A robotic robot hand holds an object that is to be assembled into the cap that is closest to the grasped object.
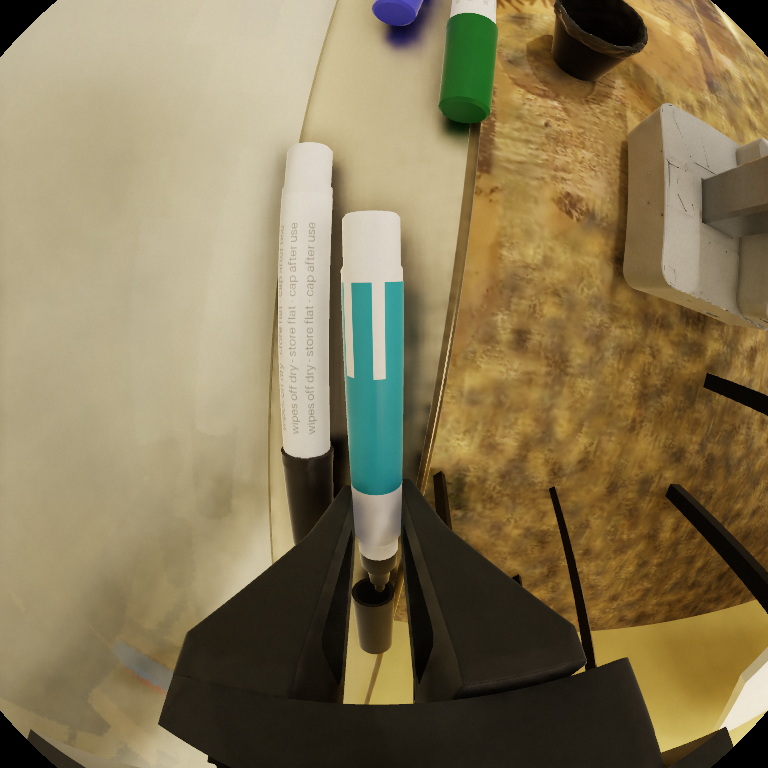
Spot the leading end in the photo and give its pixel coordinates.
(379, 590)
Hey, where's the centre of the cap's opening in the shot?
(373, 591)
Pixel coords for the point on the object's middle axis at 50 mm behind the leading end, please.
(376, 496)
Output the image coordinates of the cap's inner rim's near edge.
(373, 604)
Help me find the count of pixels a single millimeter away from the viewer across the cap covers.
1.7
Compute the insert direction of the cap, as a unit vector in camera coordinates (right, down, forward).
[0.01, 0.97, 0.23]
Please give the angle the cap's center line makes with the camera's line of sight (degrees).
42.4°
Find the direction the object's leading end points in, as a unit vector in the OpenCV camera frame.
[0.01, 0.94, 0.33]
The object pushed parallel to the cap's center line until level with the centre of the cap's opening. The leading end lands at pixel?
(379, 595)
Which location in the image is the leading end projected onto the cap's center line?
(372, 587)
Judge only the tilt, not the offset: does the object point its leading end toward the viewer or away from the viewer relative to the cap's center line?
Away
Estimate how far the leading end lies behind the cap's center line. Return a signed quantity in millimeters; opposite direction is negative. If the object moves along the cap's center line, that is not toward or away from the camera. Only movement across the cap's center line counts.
-2
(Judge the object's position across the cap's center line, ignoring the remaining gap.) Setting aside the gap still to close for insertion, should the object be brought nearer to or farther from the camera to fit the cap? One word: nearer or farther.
farther
